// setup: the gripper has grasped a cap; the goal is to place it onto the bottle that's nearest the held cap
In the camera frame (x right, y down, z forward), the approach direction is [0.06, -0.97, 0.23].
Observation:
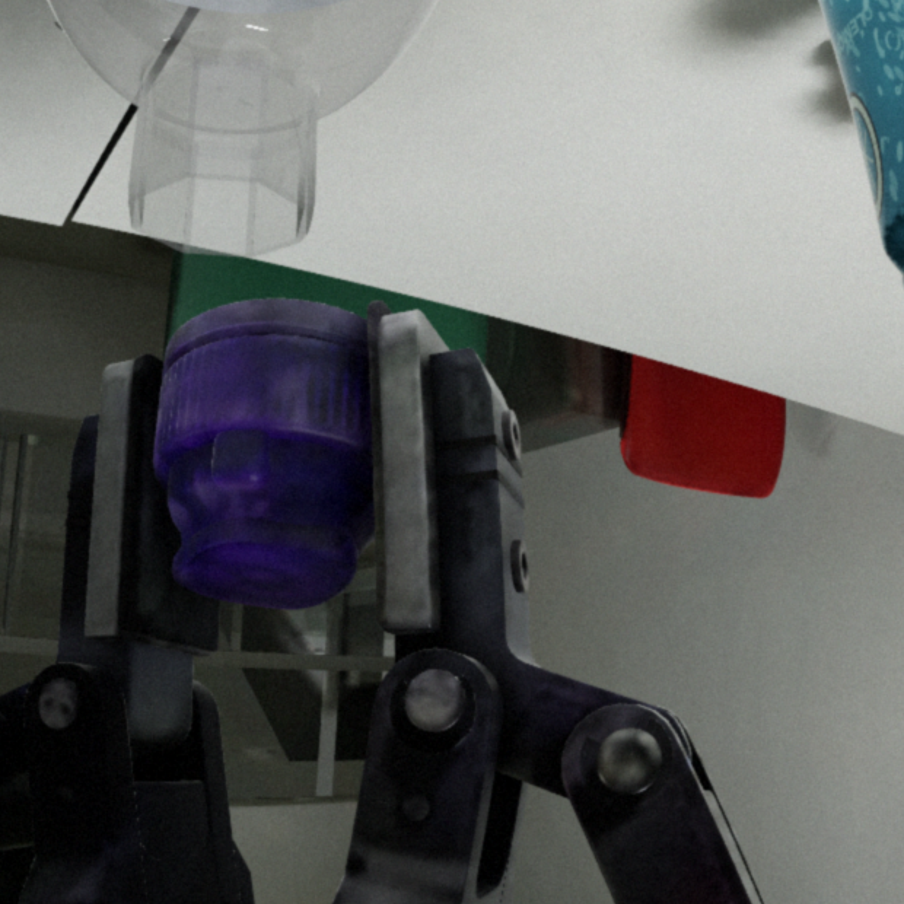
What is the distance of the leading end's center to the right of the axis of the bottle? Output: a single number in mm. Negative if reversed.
+10.5

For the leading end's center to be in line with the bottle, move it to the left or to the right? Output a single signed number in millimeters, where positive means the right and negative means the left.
-10.5

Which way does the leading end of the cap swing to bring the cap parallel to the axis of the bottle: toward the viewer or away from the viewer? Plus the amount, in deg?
14.6° toward

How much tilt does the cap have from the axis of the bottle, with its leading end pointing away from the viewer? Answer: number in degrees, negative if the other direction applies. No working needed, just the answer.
+14.6

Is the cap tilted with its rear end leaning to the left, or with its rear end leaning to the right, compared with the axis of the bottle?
left

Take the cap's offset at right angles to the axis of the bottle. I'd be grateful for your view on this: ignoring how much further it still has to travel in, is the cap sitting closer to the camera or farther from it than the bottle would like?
closer

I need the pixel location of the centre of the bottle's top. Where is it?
(218, 219)

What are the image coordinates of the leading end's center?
(288, 370)

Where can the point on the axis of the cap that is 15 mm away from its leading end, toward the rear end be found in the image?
(279, 475)

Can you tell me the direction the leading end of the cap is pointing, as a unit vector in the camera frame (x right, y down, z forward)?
[0.11, -0.88, 0.46]

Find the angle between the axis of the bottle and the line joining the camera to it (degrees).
64.0

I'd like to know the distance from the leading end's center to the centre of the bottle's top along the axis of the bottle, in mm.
21.6

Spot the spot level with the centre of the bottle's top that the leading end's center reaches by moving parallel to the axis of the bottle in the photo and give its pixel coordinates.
(294, 220)

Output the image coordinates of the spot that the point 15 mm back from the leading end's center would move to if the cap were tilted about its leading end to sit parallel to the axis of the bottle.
(283, 484)
